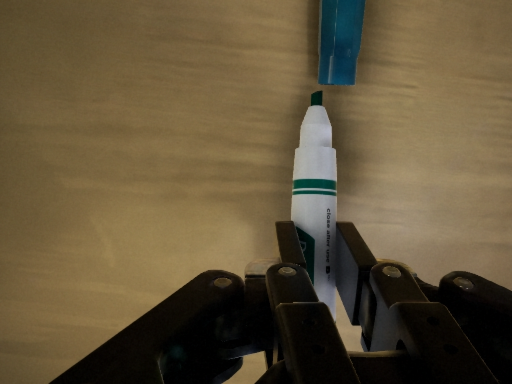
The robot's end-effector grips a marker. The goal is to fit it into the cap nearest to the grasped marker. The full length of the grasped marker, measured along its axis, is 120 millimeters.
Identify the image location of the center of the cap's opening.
(336, 84)
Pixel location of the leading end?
(317, 89)
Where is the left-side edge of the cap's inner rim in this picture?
(319, 84)
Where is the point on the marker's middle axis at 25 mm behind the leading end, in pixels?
(316, 151)
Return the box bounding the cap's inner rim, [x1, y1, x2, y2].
[319, 84, 353, 85]
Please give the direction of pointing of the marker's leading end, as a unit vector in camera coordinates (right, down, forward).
[0.04, -0.99, 0.10]
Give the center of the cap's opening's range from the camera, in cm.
18.2 cm
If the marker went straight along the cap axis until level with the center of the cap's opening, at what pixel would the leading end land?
(318, 84)
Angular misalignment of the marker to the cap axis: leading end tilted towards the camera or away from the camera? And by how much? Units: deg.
18.4° away
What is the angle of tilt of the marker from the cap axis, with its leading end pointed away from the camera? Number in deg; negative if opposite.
18.4
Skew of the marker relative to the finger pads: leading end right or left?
right
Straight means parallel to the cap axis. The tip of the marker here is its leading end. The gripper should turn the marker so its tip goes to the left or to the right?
So the tip goes to the right.
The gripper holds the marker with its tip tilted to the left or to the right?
The tip is tilted to the left.
